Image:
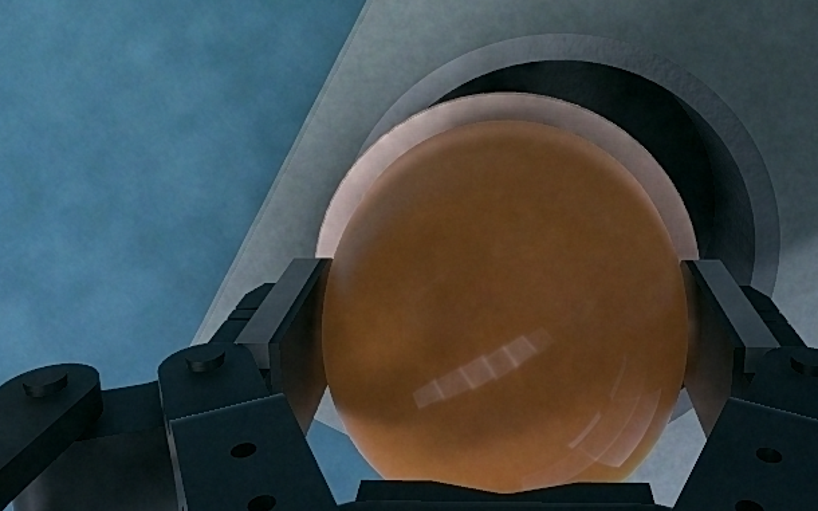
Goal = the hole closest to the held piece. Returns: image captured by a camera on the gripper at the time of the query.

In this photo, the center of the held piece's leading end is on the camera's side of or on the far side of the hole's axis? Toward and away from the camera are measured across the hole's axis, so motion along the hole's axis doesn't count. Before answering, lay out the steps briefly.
Leading end at (506, 282), hole at (557, 257)
Gap along the axis ≈ 4.7 mm
Pushed straight in, it lands at (505, 274)
Its miss has a component of 11.2 px away from the camera
Scale that way ≈ 4.33 px/mm
Offset = 11.2 / 4.33 = 2.6 mm
Answer: far side
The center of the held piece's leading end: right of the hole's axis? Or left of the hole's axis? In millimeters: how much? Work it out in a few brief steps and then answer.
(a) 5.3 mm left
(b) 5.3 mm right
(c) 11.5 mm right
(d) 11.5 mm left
Leading end at (506, 282), hole at (557, 257)
Gap along the axis ≈ 4.7 mm
Pushed straight in, it lands at (505, 274)
Its miss has a component of 52.9 px left
Scale that way ≈ 4.61 px/mm
Offset = 52.9 / 4.61 = 11.5 mm
Answer: d
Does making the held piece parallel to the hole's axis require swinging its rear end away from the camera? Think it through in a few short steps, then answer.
If it were straight, the held piece would be seen about 23° from end-on
It's seen about 20° from end-on
Its rear end leans 23 - 20 = 3° towards the camera, so its leading end points away from the camera
Answer: yes
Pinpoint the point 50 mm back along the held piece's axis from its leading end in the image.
(501, 396)
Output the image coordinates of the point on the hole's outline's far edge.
(575, 431)
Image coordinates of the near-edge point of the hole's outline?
(536, 61)
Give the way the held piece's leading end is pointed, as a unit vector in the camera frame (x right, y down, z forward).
[0.03, -0.18, 0.98]
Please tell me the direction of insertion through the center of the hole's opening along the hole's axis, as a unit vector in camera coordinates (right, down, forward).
[0.00, -0.23, 0.97]
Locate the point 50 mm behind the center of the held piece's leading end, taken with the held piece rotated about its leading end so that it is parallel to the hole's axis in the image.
(509, 413)
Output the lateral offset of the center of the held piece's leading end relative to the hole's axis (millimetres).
11.8 mm
